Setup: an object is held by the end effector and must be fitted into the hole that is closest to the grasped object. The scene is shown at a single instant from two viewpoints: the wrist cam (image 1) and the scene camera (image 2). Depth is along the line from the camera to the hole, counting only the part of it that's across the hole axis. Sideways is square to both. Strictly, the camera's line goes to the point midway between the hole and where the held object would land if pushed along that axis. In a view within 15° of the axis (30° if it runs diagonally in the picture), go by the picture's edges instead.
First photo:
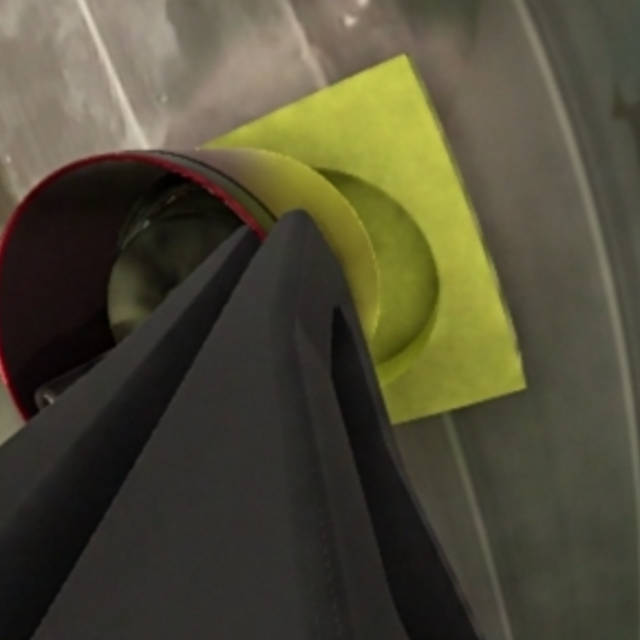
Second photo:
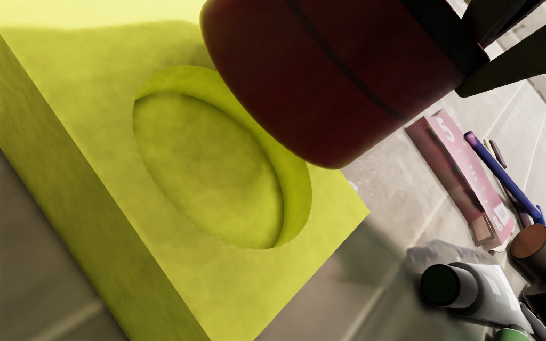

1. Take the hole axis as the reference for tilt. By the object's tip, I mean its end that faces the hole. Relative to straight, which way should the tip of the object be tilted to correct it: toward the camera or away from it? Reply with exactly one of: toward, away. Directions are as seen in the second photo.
away
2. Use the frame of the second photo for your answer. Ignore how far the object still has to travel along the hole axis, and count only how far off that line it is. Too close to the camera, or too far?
Too far.
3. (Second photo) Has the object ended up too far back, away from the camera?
Yes
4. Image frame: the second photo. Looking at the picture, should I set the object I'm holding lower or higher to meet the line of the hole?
lower
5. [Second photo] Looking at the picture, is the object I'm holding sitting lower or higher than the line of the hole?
higher
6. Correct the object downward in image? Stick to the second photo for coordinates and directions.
Yes
